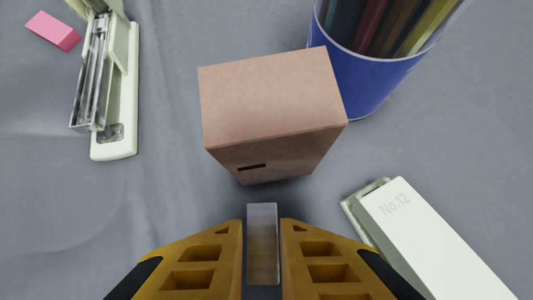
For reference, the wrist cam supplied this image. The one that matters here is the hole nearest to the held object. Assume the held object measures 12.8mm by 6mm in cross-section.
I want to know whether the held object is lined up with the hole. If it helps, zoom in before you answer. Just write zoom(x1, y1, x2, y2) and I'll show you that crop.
zoom(190, 130, 360, 300)
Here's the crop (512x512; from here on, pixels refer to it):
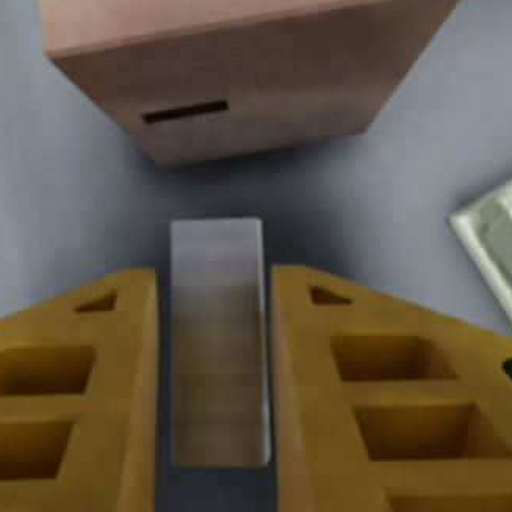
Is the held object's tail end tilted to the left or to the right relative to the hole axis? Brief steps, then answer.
Leading end at (216, 220)
30 mm back along its center line: (220, 447)
If it were straight, that would be at (250, 444)
The difference has a component of 30.4 px to the left
At about 7.38 px/mm, that's 30.4 / 7.38 = 4.1 mm
Its tail end leans asin(4.1 / 30) = 8° that way, so its leading end points to the right
Answer: left
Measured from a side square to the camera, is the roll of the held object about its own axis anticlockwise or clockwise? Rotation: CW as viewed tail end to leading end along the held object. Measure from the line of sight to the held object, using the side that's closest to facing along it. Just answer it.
anticlockwise
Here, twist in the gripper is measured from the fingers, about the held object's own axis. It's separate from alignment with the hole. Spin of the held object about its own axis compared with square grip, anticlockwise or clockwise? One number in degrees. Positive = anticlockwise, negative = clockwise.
11
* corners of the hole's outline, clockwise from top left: (138, 115), (226, 99), (229, 109), (146, 124)
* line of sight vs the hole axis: 76 degrees
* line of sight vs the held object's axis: 86 degrees
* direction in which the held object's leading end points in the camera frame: [-0.03, -0.95, 0.30]
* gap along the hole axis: 17.1 mm
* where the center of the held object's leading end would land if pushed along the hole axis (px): (199, 110)
